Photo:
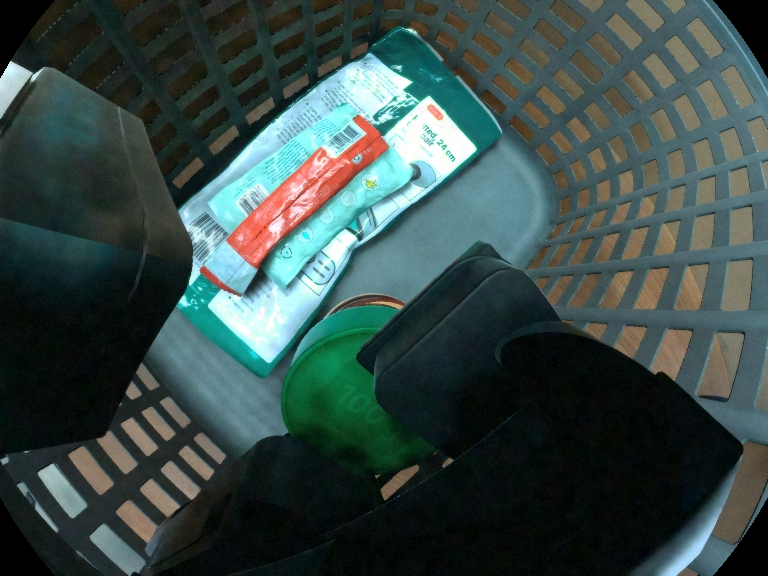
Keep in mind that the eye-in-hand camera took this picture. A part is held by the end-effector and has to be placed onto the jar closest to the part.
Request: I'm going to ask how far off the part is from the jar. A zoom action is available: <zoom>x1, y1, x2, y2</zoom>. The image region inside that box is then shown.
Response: <zoom>220, 170, 520, 470</zoom>
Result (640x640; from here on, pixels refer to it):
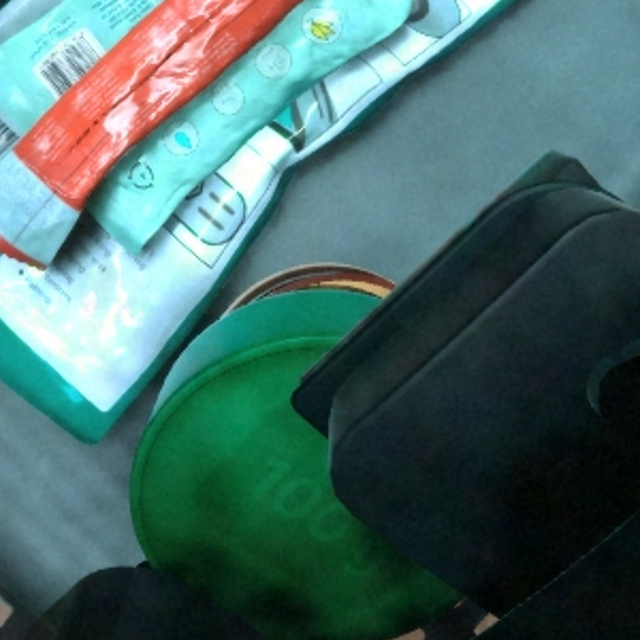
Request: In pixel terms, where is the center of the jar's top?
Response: [343, 408]
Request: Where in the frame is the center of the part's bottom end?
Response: [320, 451]
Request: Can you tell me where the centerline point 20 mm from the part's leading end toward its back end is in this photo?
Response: [325, 507]
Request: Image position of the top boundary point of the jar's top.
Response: [343, 271]
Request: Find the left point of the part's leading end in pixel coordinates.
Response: [153, 444]
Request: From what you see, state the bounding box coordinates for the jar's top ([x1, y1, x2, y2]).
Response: [207, 273, 471, 535]
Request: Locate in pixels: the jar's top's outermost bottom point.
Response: [343, 536]
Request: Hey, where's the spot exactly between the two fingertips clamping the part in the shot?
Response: [318, 462]
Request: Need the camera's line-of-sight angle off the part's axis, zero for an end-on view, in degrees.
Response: 29.6°
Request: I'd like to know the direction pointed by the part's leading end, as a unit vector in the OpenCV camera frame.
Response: [-0.08, -0.20, 0.98]
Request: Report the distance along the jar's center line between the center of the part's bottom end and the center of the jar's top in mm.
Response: Unclear when looking along the axis: roughly 0 to 16 mm. A side view would help.
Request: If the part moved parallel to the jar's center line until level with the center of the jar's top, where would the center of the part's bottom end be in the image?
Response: [314, 438]
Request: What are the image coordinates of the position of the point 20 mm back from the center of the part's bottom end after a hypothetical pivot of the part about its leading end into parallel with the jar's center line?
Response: [334, 477]
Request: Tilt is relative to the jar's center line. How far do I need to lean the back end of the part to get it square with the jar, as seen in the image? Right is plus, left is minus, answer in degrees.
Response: 4.3°
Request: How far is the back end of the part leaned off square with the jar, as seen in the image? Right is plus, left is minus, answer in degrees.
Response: -4.3°
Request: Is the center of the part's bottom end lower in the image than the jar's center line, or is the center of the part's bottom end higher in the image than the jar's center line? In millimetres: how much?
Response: lower, 6.6 mm
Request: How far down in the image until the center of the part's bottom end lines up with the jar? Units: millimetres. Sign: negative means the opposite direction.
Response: -6.6
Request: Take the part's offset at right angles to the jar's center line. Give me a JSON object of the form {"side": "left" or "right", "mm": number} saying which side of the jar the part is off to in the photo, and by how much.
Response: {"side": "left", "mm": 6.5}
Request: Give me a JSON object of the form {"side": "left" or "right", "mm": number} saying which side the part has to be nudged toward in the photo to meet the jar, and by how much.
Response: {"side": "right", "mm": 6.5}
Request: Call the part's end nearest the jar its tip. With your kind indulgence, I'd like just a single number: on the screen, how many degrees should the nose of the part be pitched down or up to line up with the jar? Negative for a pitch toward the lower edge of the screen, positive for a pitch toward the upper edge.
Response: -16.5°
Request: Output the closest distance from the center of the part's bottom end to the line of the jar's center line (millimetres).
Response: 9.2 mm
